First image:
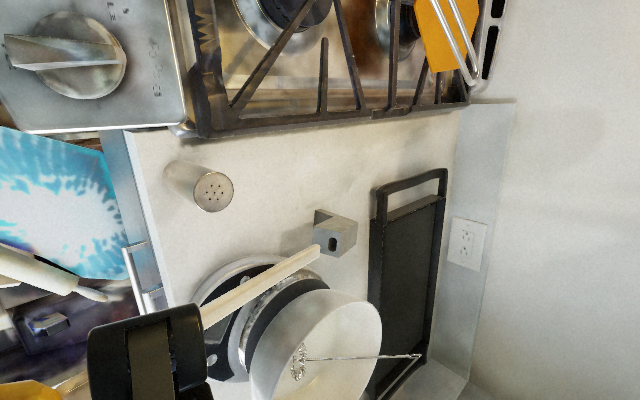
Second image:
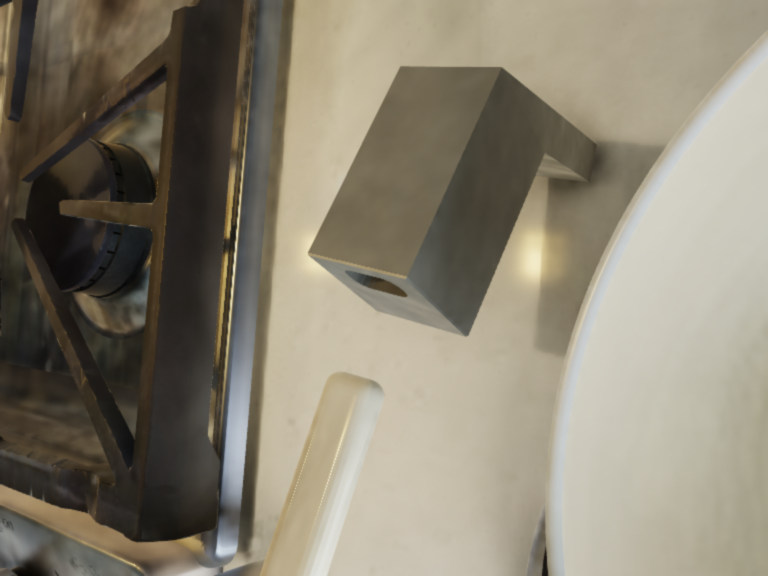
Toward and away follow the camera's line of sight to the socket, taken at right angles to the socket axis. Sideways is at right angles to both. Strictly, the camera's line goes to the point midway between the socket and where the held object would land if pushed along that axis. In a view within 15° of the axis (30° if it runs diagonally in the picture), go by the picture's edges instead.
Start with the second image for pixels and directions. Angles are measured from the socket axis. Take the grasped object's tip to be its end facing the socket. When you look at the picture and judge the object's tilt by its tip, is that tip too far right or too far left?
The tip is too far left.
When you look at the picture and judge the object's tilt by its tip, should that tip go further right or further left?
The tip should go further right.
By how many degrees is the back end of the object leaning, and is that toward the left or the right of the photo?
7.0°, toward the right.
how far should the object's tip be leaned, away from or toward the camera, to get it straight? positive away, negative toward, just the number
+3.3°
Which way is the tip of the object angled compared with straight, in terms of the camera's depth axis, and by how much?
Toward the camera, 3.3°
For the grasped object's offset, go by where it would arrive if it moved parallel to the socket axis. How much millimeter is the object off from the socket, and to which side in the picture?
5 mm to the right
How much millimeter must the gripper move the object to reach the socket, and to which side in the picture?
5 mm to the left
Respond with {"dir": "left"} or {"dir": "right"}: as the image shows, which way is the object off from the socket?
{"dir": "right"}
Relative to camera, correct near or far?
Near
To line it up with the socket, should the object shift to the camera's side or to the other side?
the camera's side
